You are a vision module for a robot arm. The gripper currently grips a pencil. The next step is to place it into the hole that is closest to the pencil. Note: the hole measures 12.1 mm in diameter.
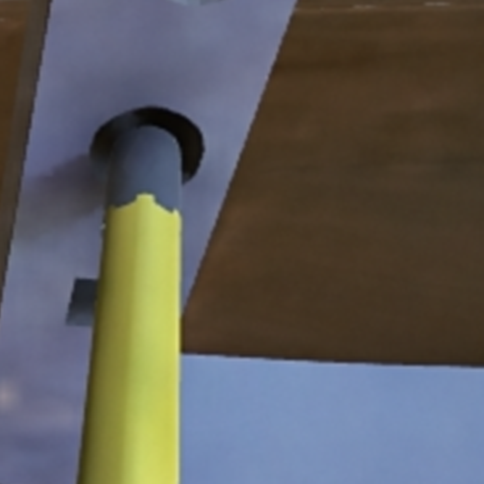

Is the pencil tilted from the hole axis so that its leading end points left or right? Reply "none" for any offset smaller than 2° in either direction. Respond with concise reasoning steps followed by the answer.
Leading end at [145, 153]
30 mm back along its center line: [135, 332]
If it were straight, that would be at [163, 375]
The difference has a component of 24.1 px left
At about 12.04 px/mm, that's 24.1 / 12.04 = 2.0 mm
Its rear end leans asin(2.0 / 30) = 4° that way, so its leading end points right
Answer: right
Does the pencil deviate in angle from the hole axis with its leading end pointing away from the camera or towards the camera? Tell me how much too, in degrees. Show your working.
If it were straight, the pencil would be seen about 39° from end-on
It's seen about 29° from end-on
Its rear end leans 39 - 29 = 10° towards the camera, so its leading end points away from the camera
Answer: away, 10°
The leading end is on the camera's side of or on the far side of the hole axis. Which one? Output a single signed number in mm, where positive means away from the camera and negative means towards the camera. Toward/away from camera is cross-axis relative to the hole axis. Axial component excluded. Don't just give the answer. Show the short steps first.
Leading end at [145, 153], hole at [146, 154]
Gap along the axis ≈ 0.6 mm
Pushed straight in, it lands at [145, 150]
Its miss has a component of 3.9 px towards the camera
Scale that way ≈ 7.53 px/mm
Offset = 3.9 / 7.53 = 0.5 mm
Answer: -0.5
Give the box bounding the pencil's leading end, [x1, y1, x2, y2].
[110, 122, 180, 183]
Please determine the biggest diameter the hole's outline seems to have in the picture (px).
117 px
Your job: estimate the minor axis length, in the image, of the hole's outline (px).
89 px
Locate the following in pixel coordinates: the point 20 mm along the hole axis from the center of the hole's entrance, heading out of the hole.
[157, 290]
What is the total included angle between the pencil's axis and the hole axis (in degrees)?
11°
